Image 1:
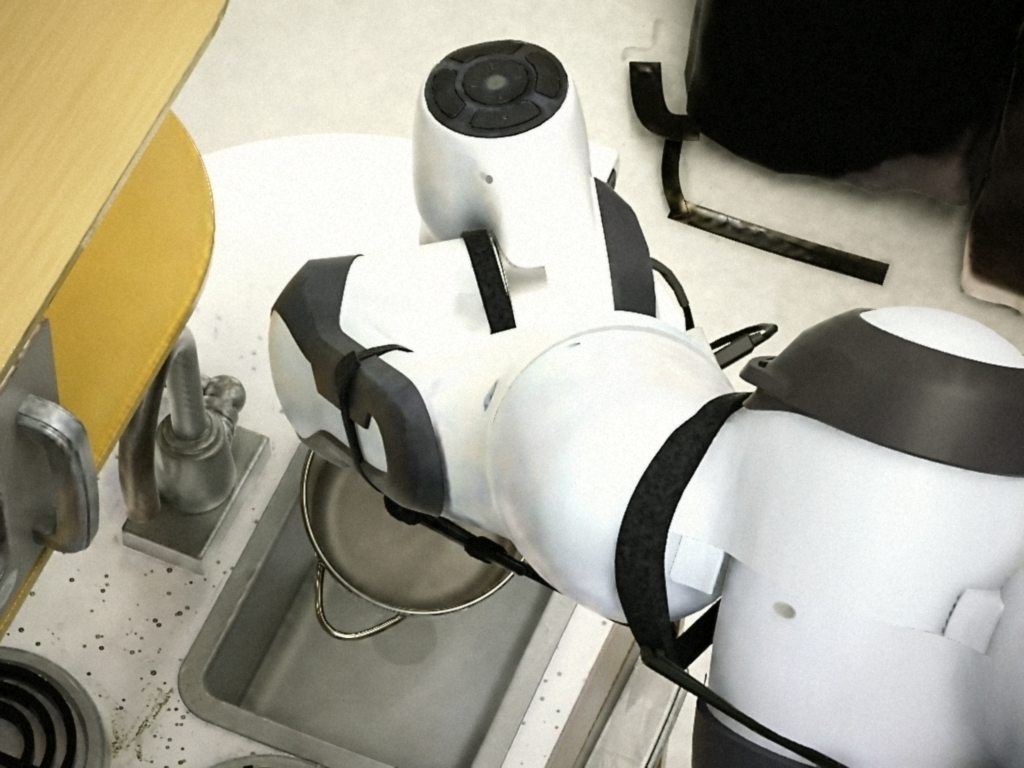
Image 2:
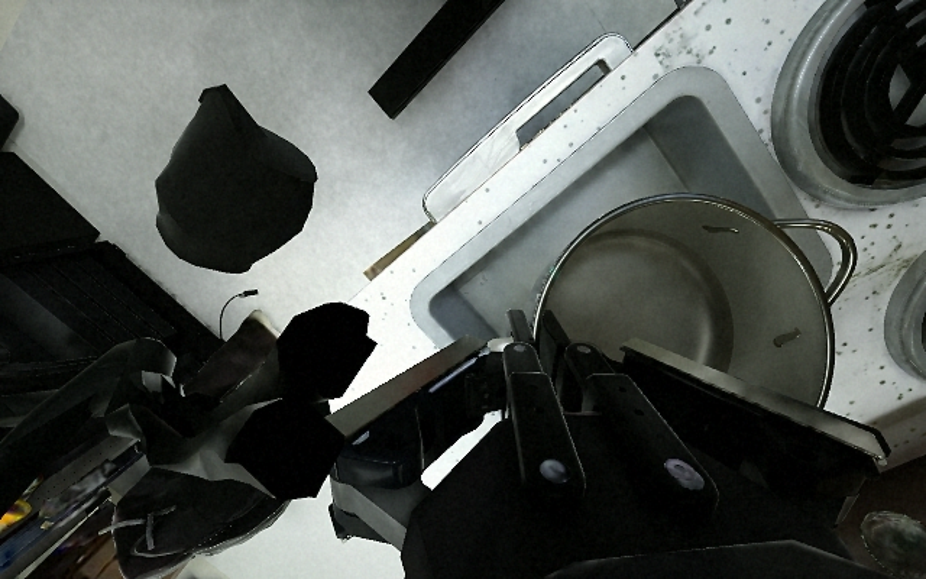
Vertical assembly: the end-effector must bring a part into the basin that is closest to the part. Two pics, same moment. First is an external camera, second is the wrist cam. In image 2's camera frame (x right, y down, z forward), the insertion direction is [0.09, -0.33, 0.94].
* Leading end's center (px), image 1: (415, 519)
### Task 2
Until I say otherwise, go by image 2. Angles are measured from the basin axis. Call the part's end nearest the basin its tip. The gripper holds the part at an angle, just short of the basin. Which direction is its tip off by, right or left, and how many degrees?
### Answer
Left, 6 degrees
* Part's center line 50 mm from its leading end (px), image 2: (668, 345)
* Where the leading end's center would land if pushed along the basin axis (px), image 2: (594, 300)
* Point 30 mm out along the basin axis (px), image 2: (619, 310)
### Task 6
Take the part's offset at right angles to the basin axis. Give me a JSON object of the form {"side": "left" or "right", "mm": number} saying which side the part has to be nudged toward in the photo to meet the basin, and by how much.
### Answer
{"side": "right", "mm": 7}
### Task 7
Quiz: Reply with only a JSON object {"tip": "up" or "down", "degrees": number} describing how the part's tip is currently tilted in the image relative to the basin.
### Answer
{"tip": "down", "degrees": 19}
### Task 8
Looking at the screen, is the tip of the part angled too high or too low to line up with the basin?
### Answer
Too low
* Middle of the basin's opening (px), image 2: (605, 294)
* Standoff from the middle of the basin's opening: 0.050 m
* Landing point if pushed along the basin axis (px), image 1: (415, 566)
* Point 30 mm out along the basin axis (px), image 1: (407, 550)
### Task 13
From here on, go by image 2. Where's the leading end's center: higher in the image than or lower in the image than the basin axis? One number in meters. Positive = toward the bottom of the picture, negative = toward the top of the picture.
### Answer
0.005
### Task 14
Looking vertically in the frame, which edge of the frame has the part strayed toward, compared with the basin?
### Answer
The bottom edge
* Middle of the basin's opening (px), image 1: (407, 578)
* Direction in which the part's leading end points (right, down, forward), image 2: [-0.02, 0.00, 1.00]
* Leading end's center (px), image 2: (616, 331)
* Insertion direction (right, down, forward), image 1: [-0.03, 0.56, 0.83]
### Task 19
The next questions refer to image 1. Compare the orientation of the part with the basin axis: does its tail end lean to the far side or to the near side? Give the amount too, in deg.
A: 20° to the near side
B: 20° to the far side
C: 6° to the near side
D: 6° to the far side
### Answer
A
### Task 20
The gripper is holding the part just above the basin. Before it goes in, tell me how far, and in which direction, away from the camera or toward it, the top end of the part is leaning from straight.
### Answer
20 degrees, toward the camera
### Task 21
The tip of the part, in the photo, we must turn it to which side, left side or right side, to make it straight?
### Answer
right
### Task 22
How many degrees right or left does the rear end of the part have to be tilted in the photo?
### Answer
3° left.
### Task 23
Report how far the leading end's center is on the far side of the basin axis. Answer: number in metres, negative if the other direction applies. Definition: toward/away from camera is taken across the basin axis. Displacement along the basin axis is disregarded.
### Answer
0.008
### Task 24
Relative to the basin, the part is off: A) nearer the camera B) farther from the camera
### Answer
B
